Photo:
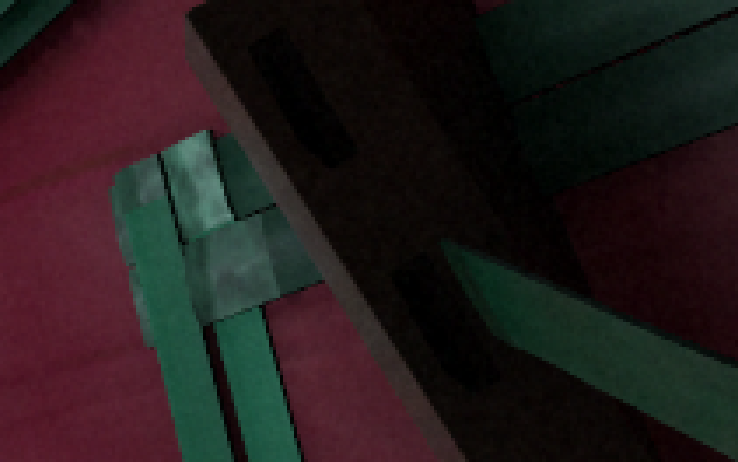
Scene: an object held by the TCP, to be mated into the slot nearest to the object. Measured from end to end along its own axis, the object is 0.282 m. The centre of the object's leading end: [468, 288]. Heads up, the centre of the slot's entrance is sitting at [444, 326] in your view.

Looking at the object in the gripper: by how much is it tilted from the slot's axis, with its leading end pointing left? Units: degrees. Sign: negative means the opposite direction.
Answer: 8

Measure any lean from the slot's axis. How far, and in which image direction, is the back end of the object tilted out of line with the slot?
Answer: 8° to the right

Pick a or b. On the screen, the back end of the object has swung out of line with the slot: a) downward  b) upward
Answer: a

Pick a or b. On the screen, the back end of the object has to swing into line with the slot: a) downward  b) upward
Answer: b

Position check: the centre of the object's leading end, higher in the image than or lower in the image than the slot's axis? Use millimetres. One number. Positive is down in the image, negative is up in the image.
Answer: -5.1
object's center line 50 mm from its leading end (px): [564, 334]
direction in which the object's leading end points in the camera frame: [-0.29, -0.05, 0.96]
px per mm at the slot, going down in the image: 7.2

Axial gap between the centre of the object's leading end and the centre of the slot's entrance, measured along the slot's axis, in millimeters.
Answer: Unclear from nearly end-on: about 0 to 17 mm. A look from the side would settle it.
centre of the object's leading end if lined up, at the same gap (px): [445, 325]
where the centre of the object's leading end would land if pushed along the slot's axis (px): [466, 289]
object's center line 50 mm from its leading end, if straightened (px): [510, 250]
